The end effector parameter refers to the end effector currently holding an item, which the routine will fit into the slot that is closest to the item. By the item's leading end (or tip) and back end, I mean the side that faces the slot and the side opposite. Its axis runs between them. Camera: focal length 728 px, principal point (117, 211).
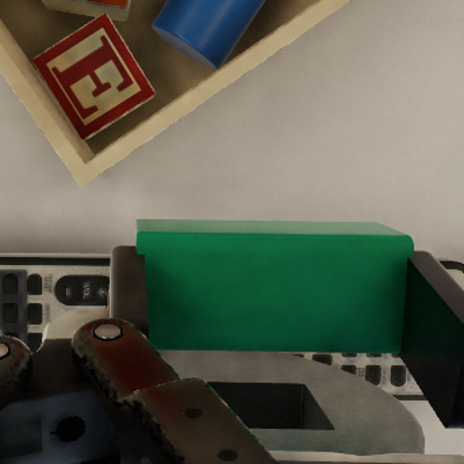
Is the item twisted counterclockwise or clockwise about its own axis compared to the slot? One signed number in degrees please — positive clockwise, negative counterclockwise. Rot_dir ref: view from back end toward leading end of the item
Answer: -1

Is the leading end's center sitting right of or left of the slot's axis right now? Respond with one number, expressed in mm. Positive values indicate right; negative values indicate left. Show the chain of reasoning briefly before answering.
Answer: Leading end at (260, 337), slot at (186, 402)
Gap along the axis ≈ 16.8 mm
Pushed straight in, it lands at (258, 405)
Its miss has a component of 71.9 px right
Scale that way ≈ 4.19 px/mm
Offset = 71.9 / 4.19 = 17.2 mm
Answer: +17.2

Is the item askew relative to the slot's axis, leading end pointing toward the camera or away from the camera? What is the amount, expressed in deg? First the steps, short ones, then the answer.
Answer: Leading end at (260, 337)
20 mm back along its center line: (263, 254)
If it were straight, that would be at (263, 254)
The difference has a component of 0.2 px toward the camera
At about 0.73 px/mm, that's 0.2 / 0.73 = 0.3 mm
Its back end leans asin(0.3 / 20) = 1° that way, so its leading end points away from the camera
Answer: 1° away

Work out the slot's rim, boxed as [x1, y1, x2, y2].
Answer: [47, 378, 335, 430]

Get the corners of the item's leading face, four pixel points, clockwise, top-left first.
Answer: (133, 321), (370, 324), (407, 356), (134, 352)

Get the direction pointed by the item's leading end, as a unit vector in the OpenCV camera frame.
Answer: [-0.01, 0.99, 0.12]

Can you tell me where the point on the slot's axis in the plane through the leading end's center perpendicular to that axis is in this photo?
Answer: (188, 334)
